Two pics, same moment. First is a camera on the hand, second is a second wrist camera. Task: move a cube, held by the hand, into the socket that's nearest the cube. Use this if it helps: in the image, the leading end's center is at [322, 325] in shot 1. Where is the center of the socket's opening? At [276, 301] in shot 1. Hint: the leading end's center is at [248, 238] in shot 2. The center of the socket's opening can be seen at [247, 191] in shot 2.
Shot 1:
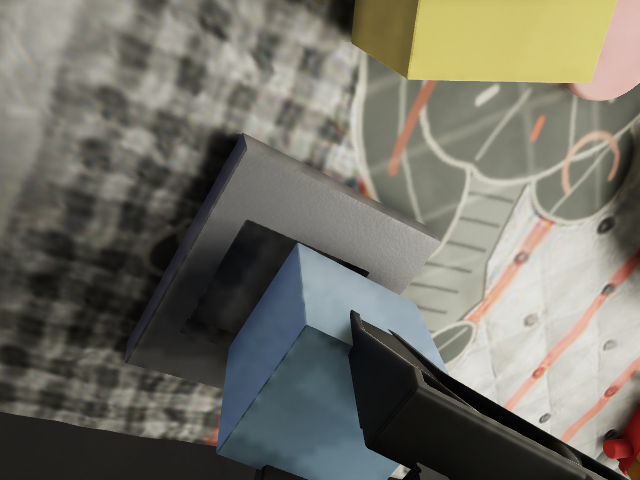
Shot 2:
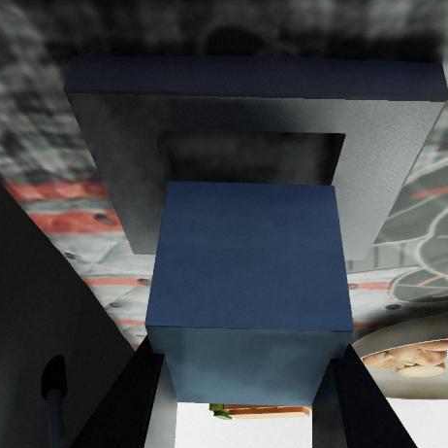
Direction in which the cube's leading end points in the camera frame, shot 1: [-0.08, -0.42, 0.91]
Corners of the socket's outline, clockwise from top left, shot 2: [153, 128], [346, 133], [315, 236], [177, 232]

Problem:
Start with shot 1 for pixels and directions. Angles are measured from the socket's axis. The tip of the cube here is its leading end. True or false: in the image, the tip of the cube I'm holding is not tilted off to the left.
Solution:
True

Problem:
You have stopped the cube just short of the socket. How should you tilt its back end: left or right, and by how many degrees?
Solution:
Right, 7°
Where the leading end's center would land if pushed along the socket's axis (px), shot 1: [318, 315]

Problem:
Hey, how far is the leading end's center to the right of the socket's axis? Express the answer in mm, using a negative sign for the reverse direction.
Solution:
+15.9

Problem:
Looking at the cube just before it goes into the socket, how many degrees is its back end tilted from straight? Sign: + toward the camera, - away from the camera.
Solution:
+7°

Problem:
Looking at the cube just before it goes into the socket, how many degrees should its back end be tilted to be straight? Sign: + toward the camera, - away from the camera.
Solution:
-7°

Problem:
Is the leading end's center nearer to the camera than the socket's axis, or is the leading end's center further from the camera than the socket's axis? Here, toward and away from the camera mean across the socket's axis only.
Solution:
Further

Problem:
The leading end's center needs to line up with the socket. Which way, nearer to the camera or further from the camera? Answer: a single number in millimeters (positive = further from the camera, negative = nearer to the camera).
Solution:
-14.5
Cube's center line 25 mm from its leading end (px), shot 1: [327, 361]
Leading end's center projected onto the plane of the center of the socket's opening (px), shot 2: [249, 222]
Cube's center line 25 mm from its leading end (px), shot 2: [247, 288]
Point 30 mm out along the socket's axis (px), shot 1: [288, 347]
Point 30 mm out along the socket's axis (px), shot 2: [245, 262]
